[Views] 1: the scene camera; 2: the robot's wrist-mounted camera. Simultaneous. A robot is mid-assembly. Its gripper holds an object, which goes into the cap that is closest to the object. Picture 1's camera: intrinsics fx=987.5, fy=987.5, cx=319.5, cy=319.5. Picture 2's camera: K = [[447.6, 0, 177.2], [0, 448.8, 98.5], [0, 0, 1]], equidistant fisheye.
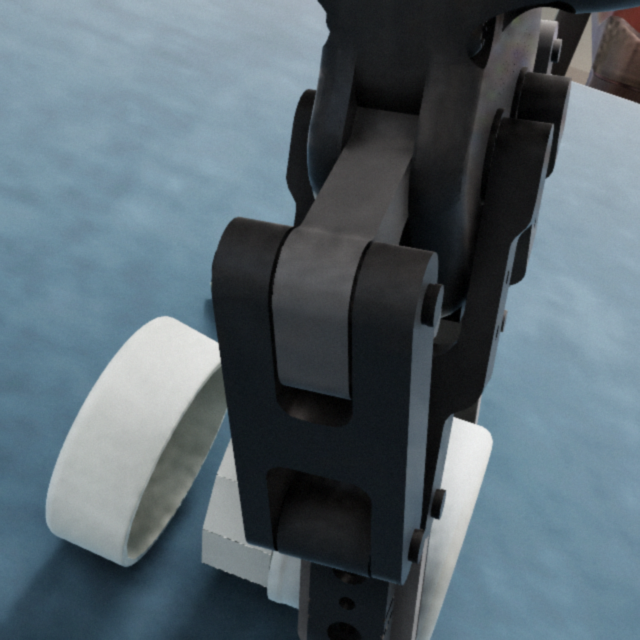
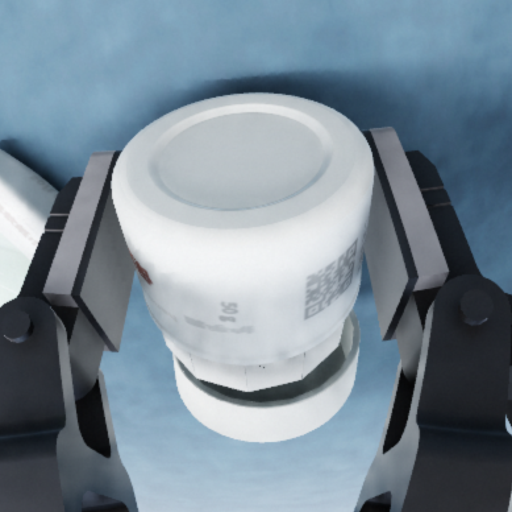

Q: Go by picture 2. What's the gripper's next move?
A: Tilt the object's rear end 8° away from the camera, pivoting on its leading end. Move the object 3 mm right and 4 mm away from the camera. Then push it straight in.
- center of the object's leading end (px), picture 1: (246, 464)
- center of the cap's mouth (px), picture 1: (184, 458)
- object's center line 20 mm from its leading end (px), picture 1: (331, 495)
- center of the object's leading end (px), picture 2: (254, 309)
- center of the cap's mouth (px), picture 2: (265, 330)
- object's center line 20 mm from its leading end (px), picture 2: (250, 256)
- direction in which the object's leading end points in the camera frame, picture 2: [0.16, 0.88, 0.44]
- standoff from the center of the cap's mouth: 13 mm
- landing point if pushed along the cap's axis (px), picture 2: (255, 341)
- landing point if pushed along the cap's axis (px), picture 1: (194, 438)

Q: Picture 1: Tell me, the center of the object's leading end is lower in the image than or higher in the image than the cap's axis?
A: higher

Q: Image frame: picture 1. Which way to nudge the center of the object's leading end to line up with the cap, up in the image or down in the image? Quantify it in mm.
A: down, 5 mm
